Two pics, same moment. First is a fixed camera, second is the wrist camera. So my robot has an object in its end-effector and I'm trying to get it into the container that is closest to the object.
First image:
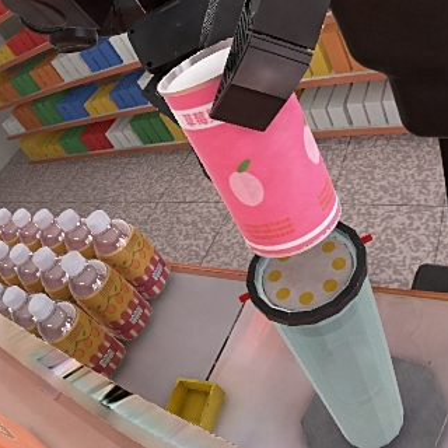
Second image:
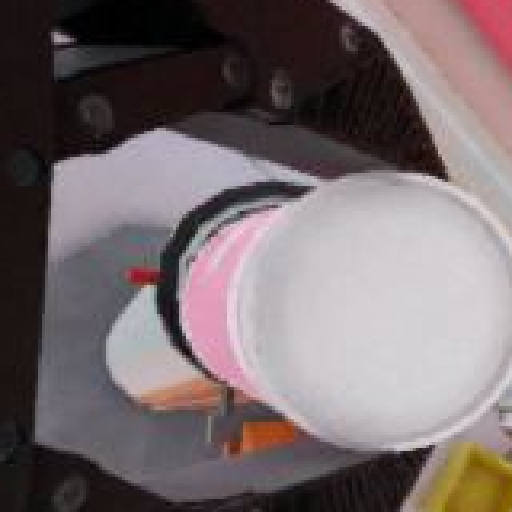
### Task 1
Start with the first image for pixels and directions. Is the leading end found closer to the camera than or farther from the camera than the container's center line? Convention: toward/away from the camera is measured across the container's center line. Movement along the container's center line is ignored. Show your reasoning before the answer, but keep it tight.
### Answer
The first image: leading end at (292, 220), container at (304, 265)
The second image: leading end at (292, 304), container at (288, 287)
Let g be the gap along the axis, d the offset away from the first image's camera, and s the offset to the right in the first image
s ≈ 5.1 mm
In the first image it looks 26.7 mm out along the axis: 0.66 g + 0.75 d - 0.01 s = 26.7
In the second image it looks -2.1 mm out along the axis: 0.26 g - 0.57 d - 0.78 s = -2.1
Solving: g = 29.2 mm, d = 10.0 mm
Answer: farther
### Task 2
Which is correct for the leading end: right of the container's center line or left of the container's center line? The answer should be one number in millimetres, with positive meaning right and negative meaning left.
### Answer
5.1
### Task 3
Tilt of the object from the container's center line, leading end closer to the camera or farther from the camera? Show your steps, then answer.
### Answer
If it were straight, the object would be seen about 47° from end-on
It's seen about 55° from end-on
Its tail end leans 55 - 47 = 8° farther from the camera, so its leading end points closer to the camera
Answer: closer
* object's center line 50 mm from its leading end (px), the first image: (259, 151)
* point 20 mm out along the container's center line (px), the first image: (294, 245)
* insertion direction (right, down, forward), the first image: [0.51, 0.65, 0.57]
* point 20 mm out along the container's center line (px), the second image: (303, 279)
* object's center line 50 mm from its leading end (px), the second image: (333, 306)
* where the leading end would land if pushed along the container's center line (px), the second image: (271, 314)
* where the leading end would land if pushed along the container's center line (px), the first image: (306, 250)
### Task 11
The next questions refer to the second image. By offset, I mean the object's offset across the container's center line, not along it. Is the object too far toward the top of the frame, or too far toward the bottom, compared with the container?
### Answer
Too far toward the bottom
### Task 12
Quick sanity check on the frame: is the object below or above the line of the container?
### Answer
Below
